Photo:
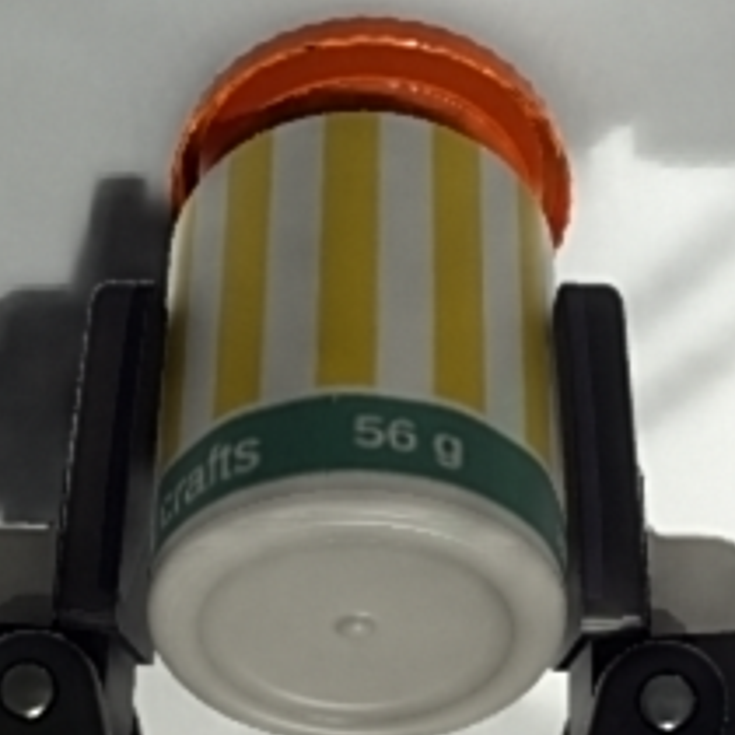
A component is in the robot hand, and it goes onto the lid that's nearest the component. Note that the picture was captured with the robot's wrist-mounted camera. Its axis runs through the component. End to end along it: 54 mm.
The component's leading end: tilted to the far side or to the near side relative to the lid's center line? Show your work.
If it were straight, the component would be seen about 42° from end-on
It's seen about 38° from end-on
Its tail end leans 42 - 38 = 4° to the near side, so its leading end points to the far side
=> Far side
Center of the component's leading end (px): [362, 276]
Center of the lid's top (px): [370, 216]
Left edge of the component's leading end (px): [171, 271]
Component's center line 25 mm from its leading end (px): [359, 421]
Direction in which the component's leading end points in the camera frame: [0.01, -0.48, 0.87]
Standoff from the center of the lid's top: 11.4 mm
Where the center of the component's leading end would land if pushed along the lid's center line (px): [363, 217]
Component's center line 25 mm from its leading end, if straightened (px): [358, 433]
